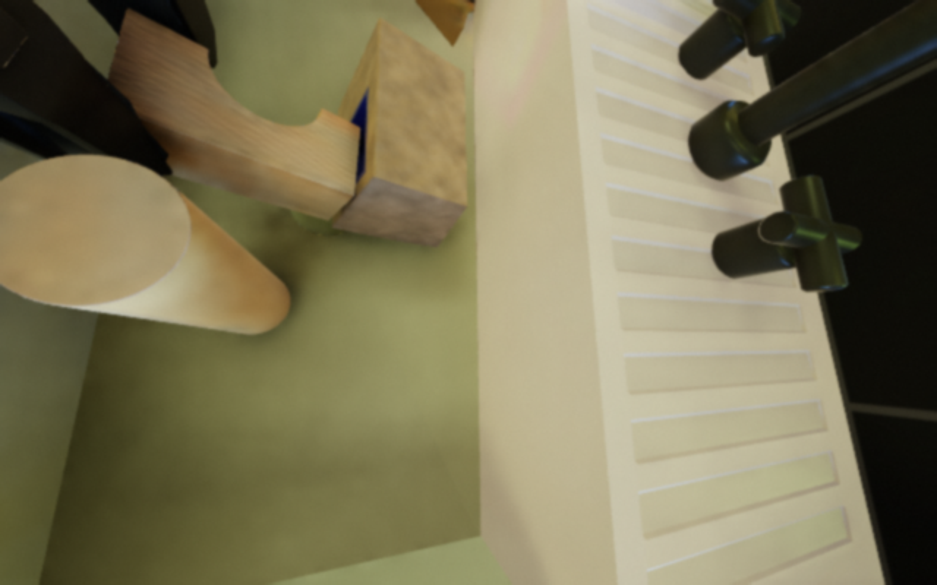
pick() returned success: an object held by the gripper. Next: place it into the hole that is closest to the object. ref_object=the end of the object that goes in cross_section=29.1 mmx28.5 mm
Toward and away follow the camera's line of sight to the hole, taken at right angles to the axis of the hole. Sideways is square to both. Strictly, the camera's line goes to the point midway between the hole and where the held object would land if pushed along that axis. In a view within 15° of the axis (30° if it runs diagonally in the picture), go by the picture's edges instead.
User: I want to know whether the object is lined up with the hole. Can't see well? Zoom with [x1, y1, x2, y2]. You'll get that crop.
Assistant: [60, 0, 400, 340]
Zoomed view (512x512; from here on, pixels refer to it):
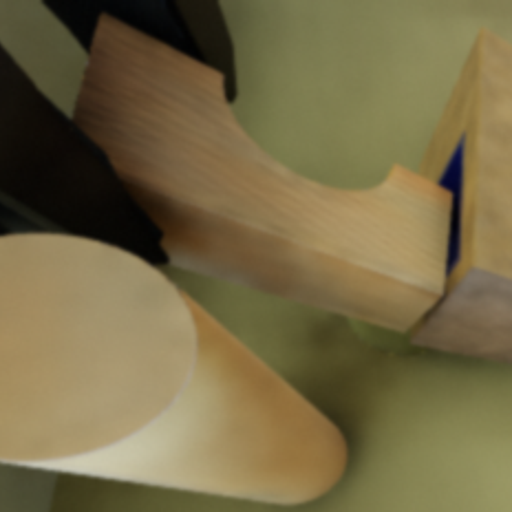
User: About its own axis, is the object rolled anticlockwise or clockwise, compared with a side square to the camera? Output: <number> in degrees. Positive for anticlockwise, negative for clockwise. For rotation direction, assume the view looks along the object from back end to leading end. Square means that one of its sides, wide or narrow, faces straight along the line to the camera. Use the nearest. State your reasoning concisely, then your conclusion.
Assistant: Across its leading end, its midline runs from (422,316) to (432,220)
Square to the camera, that would run from (413,318) to (442,213)
So it's rolled about 31° anticlockwise
So: 31
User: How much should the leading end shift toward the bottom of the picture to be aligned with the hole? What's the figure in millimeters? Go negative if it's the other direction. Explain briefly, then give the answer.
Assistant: Leading end at (427,267), hole at (440,229)
Gap along the axis ≈ 1.9 mm
Pushed straight in, it lands at (434,269)
Its miss has a component of 40.3 px toward the bottom of the picture
Scale that way ≈ 3.82 px/mm
Offset = 40.3 / 3.82 = 10.5 mm
So: -10.5
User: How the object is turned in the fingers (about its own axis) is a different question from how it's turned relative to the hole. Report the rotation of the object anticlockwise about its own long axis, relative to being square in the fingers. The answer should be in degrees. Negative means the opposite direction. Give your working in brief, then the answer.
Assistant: Across its leading end, its midline runs from (422,316) to (432,220)
Square in the fingers, that would run from (423,315) to (431,221)
So it's rolled about 2° clockwise
So: -2
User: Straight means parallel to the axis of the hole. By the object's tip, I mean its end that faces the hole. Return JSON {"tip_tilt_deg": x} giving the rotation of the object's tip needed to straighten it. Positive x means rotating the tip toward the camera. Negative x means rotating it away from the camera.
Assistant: {"tip_tilt_deg": 2}
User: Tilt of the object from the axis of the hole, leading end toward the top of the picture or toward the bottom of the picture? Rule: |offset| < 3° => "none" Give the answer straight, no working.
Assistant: down
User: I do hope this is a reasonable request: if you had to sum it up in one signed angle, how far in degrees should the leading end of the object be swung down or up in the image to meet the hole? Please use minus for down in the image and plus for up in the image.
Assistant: +5°
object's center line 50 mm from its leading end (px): (175,169)
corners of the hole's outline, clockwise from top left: (462,140), (457,256), (421,304), (426,207)
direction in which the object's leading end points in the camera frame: [0.74, 0.14, 0.66]
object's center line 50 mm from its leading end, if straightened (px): (175,191)
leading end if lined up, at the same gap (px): (433,226)
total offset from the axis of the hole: 10.8 mm
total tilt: 5°
